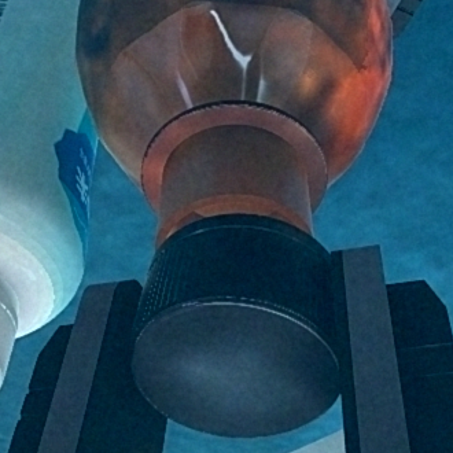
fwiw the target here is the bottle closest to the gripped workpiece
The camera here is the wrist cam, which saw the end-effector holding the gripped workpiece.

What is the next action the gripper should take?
Swing the gripped workpiece's tail end 5° right and 7° away from the camera, pivoting on its leading end. Shift the gripped workpiece 1.4 mm left and 2.1 mm towards the camera. Then guide it straight on.
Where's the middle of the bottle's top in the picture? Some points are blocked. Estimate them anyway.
(234, 253)
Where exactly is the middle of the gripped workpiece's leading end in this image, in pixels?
(244, 291)
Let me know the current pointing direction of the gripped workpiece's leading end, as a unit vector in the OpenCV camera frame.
[0.07, -0.66, 0.75]
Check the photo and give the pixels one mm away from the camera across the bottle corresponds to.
4.3
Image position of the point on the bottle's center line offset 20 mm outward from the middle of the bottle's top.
(235, 361)
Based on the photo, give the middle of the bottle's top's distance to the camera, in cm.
10.4 cm
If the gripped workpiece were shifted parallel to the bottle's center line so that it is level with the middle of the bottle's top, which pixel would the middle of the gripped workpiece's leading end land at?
(243, 262)
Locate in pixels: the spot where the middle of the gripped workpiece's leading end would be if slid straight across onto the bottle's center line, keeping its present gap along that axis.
(234, 282)
